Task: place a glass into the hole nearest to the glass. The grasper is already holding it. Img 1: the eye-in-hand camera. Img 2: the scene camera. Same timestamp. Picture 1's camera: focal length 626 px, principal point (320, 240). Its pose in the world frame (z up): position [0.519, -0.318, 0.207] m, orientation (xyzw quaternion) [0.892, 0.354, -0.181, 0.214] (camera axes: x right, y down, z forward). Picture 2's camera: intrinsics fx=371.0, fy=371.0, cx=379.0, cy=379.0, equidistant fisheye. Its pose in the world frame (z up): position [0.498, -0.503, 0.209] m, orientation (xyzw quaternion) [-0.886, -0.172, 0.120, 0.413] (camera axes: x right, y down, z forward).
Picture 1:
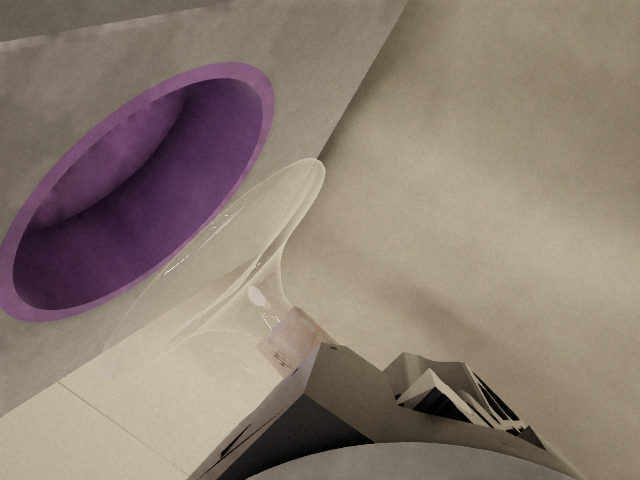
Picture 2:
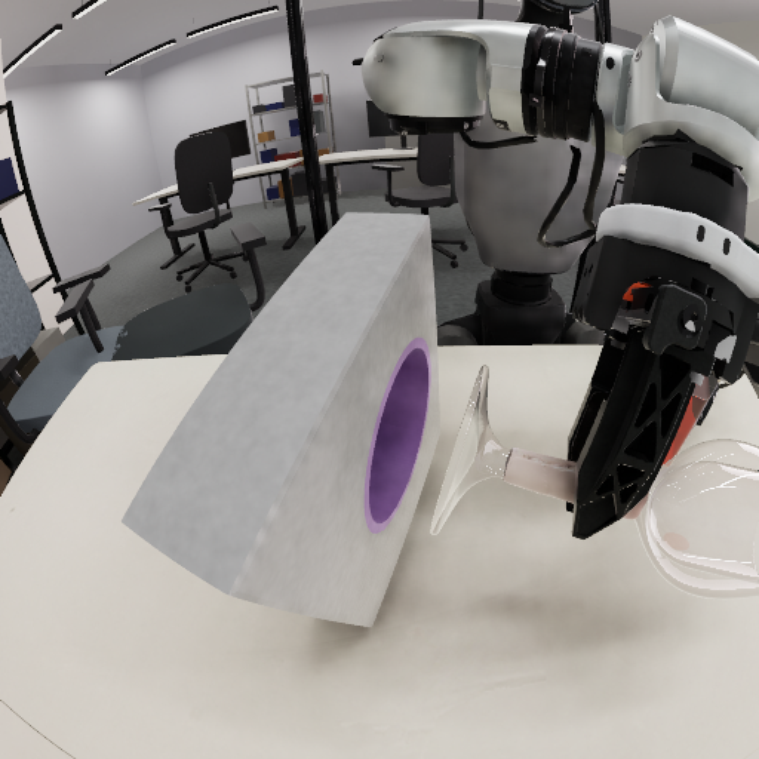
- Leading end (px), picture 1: (217, 267)
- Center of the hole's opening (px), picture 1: (152, 201)
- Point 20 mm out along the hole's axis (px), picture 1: (209, 258)
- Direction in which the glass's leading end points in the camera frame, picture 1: [-0.72, -0.69, 0.11]
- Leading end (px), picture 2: (459, 450)
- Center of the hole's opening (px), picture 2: (404, 437)
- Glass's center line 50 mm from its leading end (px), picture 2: (579, 484)
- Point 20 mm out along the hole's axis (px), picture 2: (452, 448)
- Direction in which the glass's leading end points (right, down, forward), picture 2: [-0.92, -0.26, 0.31]
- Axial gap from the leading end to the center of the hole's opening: 0.023 m
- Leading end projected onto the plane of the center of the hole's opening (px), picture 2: (404, 437)
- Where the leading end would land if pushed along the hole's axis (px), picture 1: (153, 201)

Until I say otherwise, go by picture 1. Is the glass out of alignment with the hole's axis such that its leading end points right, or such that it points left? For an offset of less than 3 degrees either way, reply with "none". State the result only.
none

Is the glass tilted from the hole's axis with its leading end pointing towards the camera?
Yes

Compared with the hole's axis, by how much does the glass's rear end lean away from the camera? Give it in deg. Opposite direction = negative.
5
